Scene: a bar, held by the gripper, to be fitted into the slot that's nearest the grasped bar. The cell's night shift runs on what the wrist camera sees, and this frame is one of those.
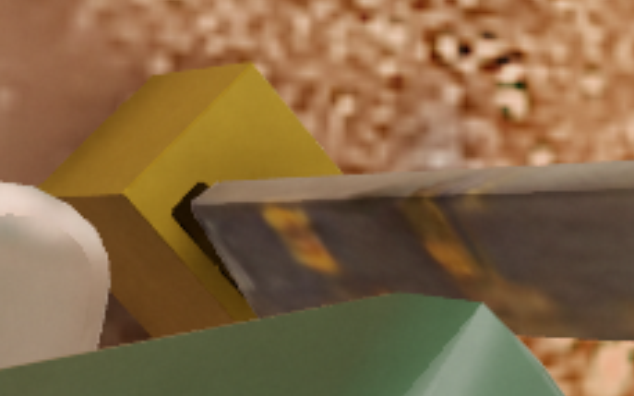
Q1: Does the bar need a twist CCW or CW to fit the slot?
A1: It needs a 10° twist CCW.
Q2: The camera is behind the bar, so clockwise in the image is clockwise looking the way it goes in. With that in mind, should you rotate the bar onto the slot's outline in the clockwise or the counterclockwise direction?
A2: Rotate it in the counterclockwise direction.
